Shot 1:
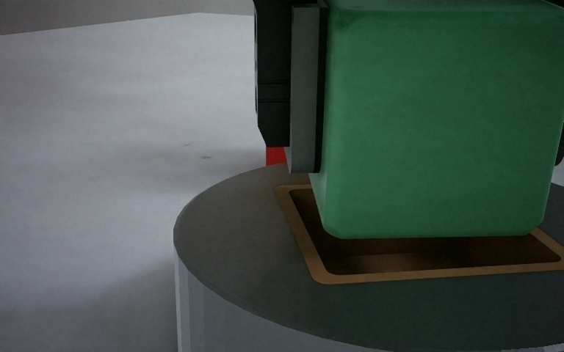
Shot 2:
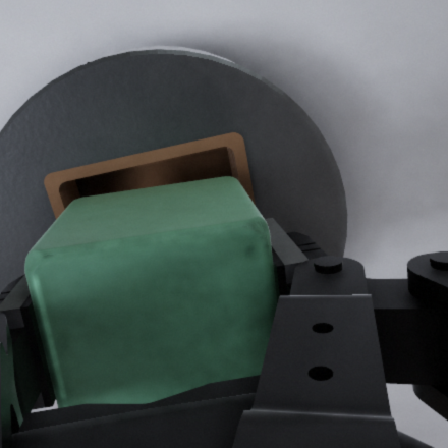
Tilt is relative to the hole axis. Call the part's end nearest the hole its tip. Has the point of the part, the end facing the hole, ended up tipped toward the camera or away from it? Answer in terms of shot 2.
Away from it
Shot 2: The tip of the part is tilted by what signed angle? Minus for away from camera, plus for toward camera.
-6°
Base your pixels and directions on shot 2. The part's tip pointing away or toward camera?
away
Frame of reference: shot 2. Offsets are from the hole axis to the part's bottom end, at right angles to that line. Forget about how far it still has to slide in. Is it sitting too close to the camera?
No
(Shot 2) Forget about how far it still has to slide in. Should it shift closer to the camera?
Yes
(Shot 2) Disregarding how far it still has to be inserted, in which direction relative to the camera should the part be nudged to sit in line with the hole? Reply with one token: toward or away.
toward
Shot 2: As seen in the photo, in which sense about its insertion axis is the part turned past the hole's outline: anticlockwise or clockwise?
clockwise
